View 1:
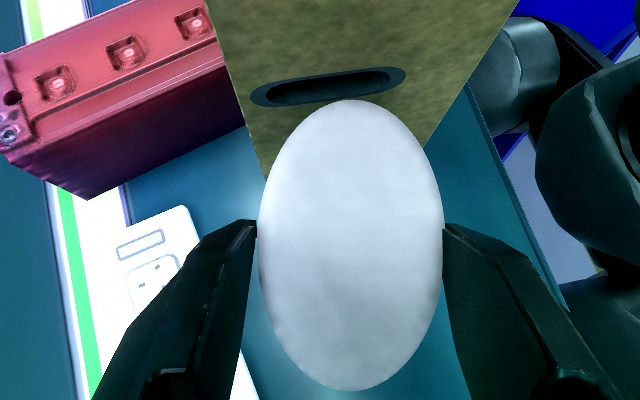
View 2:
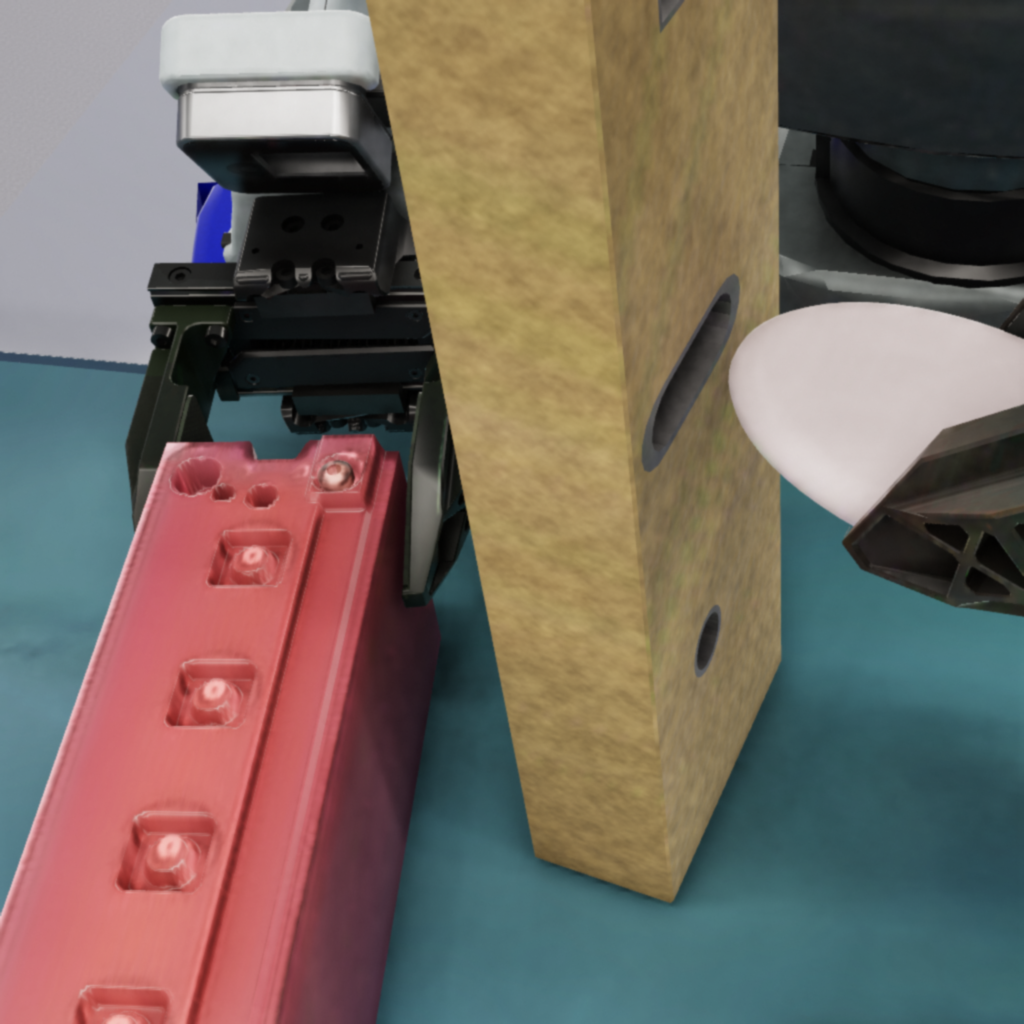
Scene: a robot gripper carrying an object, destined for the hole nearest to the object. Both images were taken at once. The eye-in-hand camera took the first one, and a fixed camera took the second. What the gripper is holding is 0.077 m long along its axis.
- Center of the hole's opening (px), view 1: (328, 88)
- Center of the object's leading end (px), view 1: (353, 100)
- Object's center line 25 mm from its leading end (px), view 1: (352, 186)
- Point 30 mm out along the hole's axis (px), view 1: (346, 183)
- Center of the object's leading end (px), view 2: (742, 342)
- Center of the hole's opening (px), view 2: (693, 370)
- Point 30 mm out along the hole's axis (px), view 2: (866, 406)
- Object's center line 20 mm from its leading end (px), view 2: (848, 388)
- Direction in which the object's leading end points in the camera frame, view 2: [-0.81, -0.42, 0.41]
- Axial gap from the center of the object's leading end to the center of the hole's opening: 7 mm
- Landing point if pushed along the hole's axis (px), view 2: (705, 334)
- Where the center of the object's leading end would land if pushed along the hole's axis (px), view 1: (349, 79)
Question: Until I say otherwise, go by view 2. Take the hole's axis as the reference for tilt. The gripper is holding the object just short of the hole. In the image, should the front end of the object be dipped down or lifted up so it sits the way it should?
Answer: down
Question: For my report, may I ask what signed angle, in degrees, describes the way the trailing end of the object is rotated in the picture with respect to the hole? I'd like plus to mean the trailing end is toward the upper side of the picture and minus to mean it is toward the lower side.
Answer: -12°
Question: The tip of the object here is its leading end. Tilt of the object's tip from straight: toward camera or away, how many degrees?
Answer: Away, 4°
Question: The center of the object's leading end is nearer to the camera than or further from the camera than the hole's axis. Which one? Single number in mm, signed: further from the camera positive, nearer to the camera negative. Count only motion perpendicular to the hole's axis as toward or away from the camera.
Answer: 2
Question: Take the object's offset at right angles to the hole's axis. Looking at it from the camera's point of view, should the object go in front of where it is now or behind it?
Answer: front
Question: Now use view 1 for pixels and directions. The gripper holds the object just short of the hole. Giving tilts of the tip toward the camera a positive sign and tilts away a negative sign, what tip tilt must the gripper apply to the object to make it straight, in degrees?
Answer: -4°
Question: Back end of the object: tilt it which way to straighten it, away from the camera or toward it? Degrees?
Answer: Toward the camera, 4°
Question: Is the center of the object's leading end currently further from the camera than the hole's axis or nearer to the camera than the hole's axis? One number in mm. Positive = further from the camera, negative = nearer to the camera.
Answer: -2
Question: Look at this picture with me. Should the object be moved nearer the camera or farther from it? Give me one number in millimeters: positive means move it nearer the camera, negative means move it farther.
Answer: -2 mm
